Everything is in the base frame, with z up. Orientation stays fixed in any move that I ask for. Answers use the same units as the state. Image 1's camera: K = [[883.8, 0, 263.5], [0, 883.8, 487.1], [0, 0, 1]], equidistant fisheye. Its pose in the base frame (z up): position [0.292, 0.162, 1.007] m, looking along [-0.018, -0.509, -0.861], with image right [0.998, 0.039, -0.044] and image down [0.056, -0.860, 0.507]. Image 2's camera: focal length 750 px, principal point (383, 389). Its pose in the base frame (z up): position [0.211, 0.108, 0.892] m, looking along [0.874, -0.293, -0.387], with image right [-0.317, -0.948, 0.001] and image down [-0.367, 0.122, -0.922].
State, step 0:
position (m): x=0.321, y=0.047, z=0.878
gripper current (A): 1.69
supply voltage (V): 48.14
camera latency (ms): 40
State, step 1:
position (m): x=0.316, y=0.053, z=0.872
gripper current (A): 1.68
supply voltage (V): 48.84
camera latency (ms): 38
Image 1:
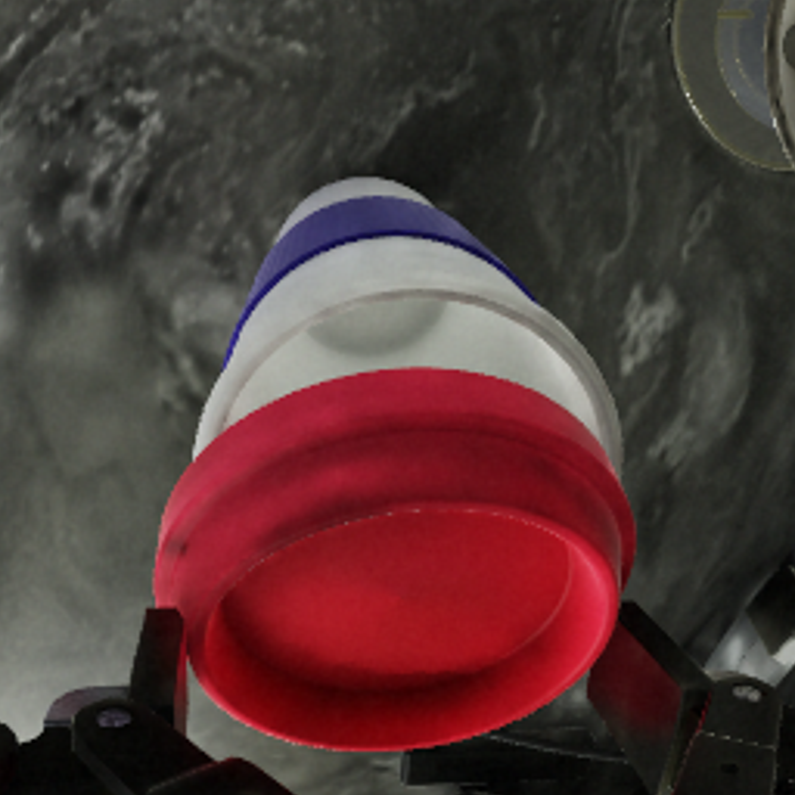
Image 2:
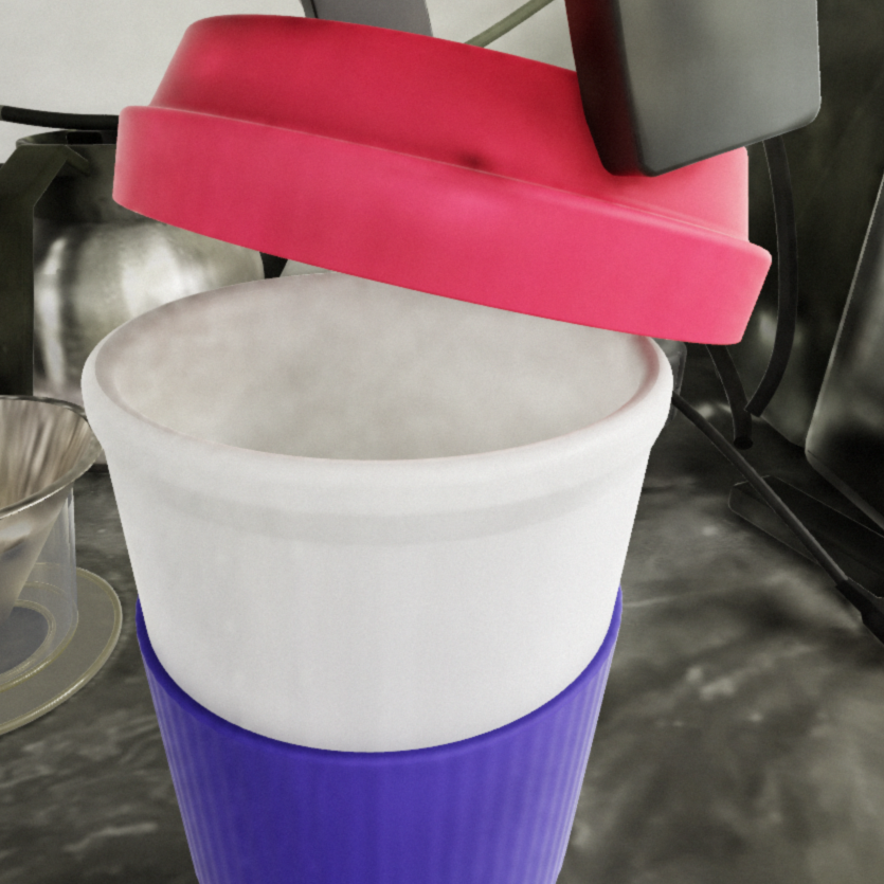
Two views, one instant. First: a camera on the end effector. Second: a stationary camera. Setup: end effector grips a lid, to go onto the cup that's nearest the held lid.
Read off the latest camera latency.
38 ms
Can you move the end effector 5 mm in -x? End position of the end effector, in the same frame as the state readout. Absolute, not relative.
x=0.311, y=0.053, z=0.872
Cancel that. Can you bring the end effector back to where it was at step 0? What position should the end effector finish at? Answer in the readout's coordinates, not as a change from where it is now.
x=0.321, y=0.047, z=0.878
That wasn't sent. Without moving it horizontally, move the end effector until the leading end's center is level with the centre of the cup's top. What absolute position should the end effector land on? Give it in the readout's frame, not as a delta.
x=0.316, y=0.053, z=0.859
